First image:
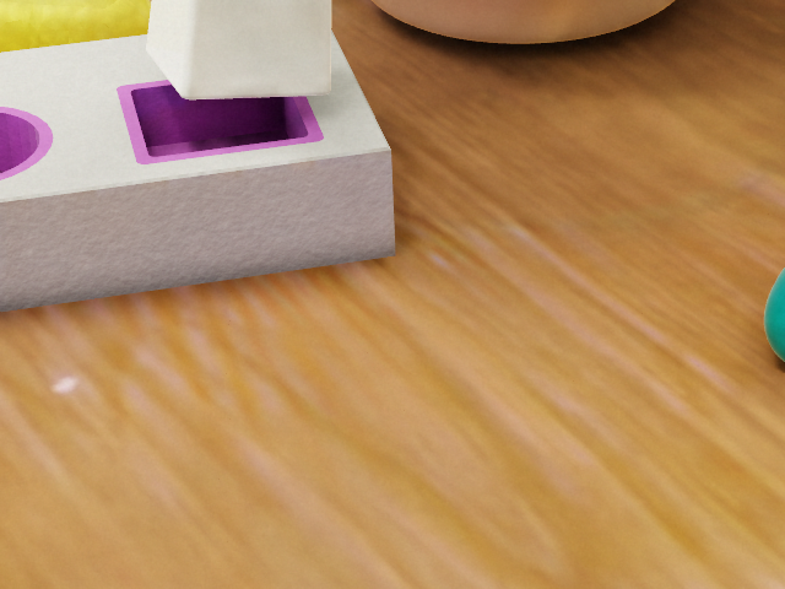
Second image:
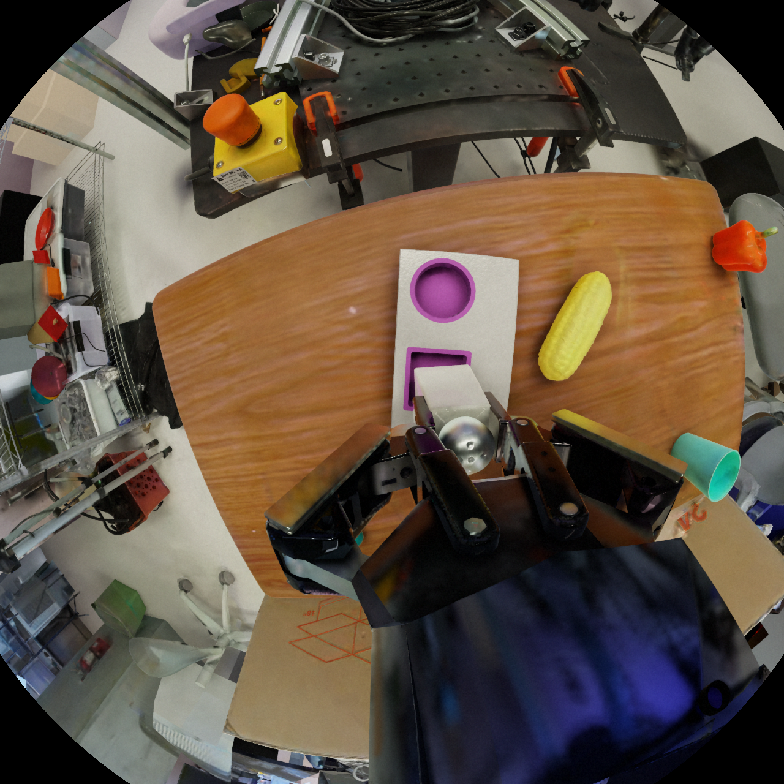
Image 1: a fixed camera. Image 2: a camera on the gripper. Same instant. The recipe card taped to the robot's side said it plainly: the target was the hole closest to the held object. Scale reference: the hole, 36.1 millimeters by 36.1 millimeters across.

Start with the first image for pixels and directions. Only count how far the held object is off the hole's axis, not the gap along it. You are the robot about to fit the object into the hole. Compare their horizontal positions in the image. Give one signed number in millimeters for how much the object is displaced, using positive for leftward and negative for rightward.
-5 mm
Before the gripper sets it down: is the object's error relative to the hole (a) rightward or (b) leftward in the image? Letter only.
a
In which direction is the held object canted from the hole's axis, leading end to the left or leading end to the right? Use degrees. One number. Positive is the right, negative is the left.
-7.6
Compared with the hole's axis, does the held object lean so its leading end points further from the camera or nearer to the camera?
Nearer
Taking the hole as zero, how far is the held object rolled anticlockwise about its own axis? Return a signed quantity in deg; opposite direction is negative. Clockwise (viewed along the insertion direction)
+6.9
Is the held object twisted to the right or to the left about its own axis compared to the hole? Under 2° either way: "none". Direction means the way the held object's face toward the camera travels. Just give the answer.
Right
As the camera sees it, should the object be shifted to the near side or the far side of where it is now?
the near side
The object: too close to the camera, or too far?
Too far
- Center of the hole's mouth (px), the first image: (217, 112)
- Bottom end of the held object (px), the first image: (236, 73)
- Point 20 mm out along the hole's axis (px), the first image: (210, 32)
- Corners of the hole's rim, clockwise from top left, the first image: (129, 89), (281, 70), (309, 136), (149, 157)
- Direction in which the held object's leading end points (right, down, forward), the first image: [-0.09, 0.91, 0.40]
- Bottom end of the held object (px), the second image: (442, 392)
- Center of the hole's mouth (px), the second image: (437, 381)
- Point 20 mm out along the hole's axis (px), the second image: (439, 387)
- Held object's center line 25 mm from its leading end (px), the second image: (449, 408)
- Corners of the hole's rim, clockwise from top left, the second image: (411, 351), (466, 355), (461, 409), (407, 406)
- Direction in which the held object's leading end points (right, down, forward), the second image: [-0.01, -0.36, 0.93]
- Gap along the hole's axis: 8 mm
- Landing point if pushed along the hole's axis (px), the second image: (441, 389)
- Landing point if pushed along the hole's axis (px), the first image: (239, 103)
